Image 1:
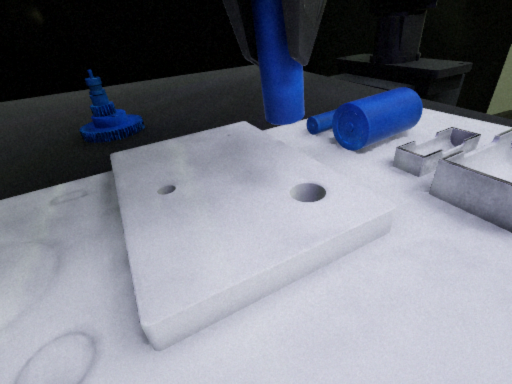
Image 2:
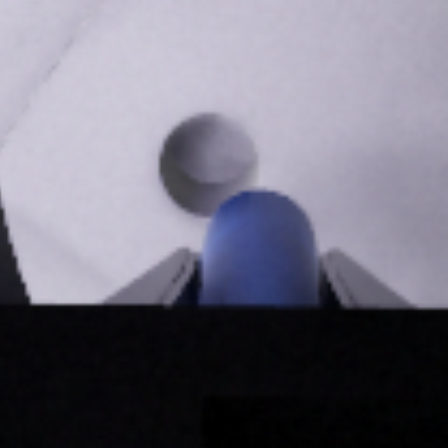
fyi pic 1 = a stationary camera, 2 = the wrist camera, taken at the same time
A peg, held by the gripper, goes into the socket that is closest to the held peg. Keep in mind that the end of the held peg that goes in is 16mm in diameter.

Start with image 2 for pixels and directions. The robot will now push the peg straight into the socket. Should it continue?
No. Swing the peg's back end 6° away from the viewer, pivoting on its leading end. Shift the peg 9 mm to the left and 4 mm away from the viewer. Then slide it straight in.
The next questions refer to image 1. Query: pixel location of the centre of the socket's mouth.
[307, 191]
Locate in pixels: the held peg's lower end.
[284, 117]
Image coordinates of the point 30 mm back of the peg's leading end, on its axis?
[278, 34]
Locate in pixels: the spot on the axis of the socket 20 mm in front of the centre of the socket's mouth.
[308, 153]
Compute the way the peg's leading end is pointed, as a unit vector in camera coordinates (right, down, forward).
[0.13, 0.79, 0.60]
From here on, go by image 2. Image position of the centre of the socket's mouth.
[209, 165]
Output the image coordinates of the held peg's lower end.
[259, 248]
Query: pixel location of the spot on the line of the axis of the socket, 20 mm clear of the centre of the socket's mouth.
[201, 219]
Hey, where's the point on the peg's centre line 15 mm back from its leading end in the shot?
[258, 293]
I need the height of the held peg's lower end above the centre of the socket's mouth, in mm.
36 mm
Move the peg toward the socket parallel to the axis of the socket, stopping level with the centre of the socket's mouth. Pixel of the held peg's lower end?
[264, 146]
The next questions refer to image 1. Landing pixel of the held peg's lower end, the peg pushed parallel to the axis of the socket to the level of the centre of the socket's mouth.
[286, 191]
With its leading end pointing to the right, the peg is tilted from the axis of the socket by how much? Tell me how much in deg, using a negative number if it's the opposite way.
2
